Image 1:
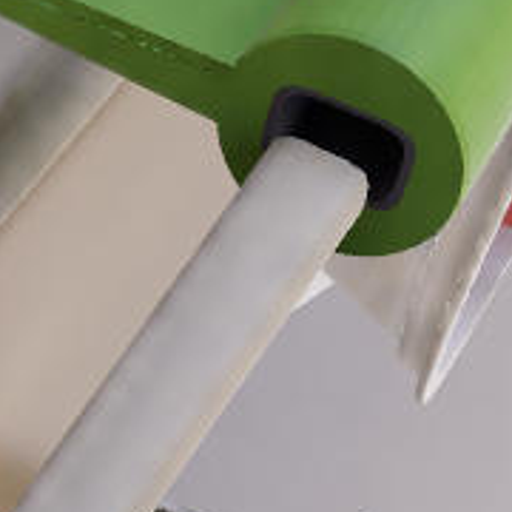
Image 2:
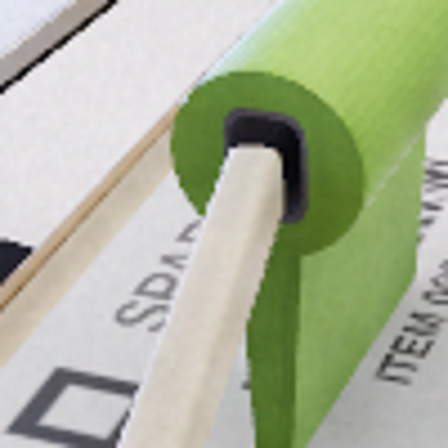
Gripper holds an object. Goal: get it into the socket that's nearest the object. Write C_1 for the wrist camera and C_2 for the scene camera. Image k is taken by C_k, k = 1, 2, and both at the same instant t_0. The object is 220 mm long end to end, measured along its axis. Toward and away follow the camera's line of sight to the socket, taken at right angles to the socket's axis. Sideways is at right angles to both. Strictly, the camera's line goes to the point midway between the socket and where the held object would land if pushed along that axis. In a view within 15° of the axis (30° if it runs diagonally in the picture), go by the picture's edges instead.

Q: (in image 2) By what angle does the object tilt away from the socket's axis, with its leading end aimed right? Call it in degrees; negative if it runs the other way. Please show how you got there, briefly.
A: Leading end at (257, 180)
10 mm back along its center line: (226, 266)
If it were straight, that would be at (193, 256)
The difference has a component of 31.7 px right
At about 16.78 px/mm, that's 31.7 / 16.78 = 1.9 mm
Its rear end leans asin(1.9 / 10) = 11° that way, so its leading end points left
So: -11
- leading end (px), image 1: (321, 170)
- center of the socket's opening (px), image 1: (336, 148)
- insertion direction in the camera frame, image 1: [0.50, -0.60, 0.63]
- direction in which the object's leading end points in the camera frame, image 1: [0.54, -0.70, 0.46]
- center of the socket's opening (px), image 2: (265, 166)
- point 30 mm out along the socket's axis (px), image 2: (50, 422)
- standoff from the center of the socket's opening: 1.9 mm
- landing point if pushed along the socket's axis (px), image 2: (268, 167)
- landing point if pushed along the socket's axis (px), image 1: (335, 150)

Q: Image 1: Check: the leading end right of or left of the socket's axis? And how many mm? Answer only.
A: 0.0 mm
